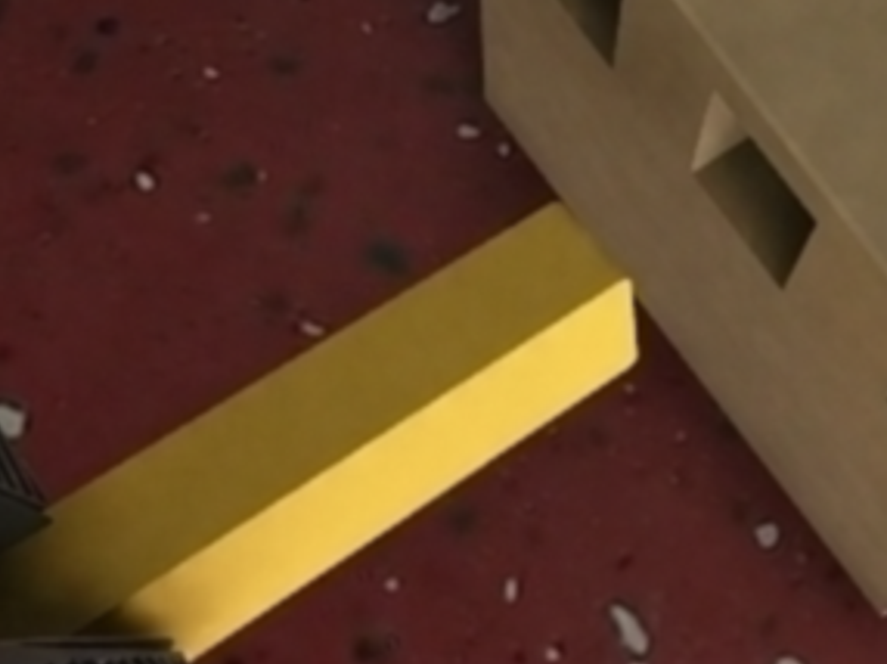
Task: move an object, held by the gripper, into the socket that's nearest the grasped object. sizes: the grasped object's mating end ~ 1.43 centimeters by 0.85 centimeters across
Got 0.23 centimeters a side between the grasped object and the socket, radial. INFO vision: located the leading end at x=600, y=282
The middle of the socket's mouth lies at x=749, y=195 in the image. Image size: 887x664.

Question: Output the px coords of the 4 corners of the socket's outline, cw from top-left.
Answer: x=713, y=87, x=817, y=222, x=782, y=291, x=690, y=171
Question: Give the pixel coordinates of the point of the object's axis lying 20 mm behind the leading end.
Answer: x=371, y=429
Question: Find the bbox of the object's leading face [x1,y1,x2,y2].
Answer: [561, 197, 637, 361]
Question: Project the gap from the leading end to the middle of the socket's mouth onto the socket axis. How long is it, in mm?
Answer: 14.4 mm
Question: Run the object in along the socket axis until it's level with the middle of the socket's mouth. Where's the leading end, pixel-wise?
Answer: x=749, y=185
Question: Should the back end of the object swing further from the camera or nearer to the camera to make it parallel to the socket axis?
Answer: Further
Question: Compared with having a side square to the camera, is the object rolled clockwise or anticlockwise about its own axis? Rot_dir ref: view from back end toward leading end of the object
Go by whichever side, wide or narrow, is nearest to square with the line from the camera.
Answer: Anticlockwise
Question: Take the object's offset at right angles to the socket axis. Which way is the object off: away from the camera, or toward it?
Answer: toward
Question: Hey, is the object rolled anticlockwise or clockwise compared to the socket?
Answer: Anticlockwise
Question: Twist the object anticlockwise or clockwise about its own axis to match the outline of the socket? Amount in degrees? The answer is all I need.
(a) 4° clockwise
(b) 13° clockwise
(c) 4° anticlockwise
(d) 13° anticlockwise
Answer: b
